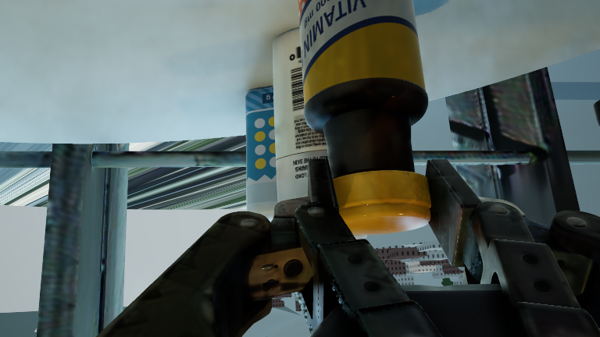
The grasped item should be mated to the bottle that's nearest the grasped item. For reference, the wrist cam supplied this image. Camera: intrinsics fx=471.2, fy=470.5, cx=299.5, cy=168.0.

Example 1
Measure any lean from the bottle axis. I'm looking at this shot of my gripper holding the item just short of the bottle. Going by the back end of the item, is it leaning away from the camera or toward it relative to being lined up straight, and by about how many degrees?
Toward the camera, 2.2°
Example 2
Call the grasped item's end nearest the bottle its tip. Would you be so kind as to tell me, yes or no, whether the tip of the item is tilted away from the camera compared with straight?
Yes
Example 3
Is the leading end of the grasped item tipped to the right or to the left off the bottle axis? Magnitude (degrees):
0.2° right
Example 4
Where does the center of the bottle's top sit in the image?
[372, 179]
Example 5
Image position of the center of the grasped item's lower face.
[373, 186]
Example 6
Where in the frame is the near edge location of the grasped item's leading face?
[371, 171]
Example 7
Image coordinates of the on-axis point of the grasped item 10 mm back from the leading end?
[375, 212]
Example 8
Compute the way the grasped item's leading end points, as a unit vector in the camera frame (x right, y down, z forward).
[-0.04, -0.95, 0.30]
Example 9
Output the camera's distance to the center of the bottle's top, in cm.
17.8 cm
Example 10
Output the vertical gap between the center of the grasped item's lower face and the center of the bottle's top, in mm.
2
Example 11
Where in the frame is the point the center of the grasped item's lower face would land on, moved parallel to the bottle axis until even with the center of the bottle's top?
[372, 180]
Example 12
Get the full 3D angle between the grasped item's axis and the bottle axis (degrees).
2.2
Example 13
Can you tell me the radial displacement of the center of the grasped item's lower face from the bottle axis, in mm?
2
